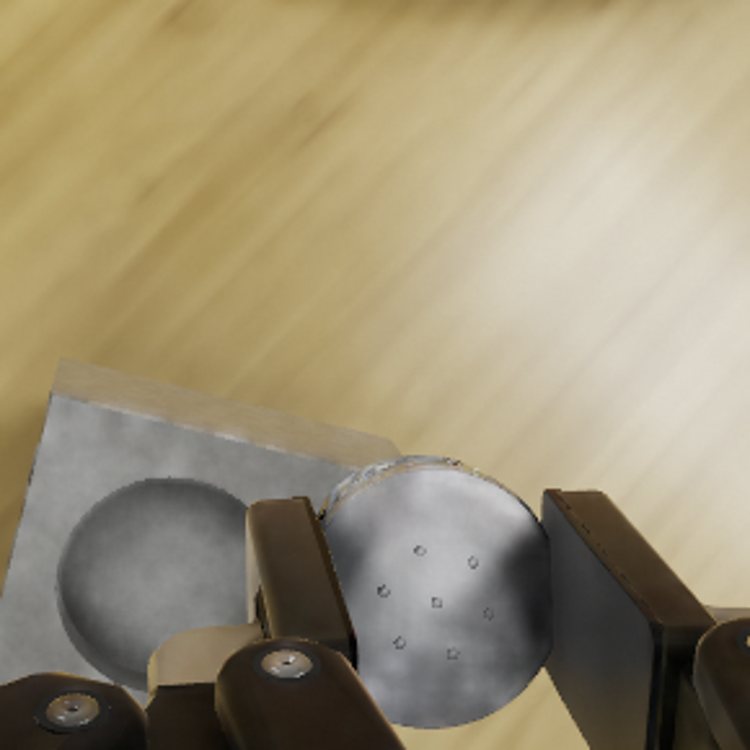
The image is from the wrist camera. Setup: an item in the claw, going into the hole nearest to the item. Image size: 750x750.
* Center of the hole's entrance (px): (169, 587)
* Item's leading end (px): (418, 582)
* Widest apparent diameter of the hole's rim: 227 px
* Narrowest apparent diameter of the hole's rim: 215 px
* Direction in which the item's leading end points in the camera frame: [-0.02, -0.02, 1.00]
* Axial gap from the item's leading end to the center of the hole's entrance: 33.7 mm
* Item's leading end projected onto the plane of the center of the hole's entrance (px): (373, 498)
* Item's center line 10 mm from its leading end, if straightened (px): (435, 614)
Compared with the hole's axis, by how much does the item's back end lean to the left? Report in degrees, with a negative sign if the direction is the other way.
-3
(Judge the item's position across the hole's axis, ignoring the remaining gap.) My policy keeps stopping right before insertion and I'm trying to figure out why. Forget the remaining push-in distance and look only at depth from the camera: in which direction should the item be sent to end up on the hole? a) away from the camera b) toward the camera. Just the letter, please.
a
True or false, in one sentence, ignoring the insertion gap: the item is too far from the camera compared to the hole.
False, it is not too far from the camera.
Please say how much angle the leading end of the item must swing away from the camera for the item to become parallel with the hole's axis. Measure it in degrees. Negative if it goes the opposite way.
-8
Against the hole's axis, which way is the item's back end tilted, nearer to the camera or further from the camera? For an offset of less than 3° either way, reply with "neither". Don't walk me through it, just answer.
Nearer
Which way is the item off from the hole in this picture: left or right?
right
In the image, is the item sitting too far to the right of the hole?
Yes
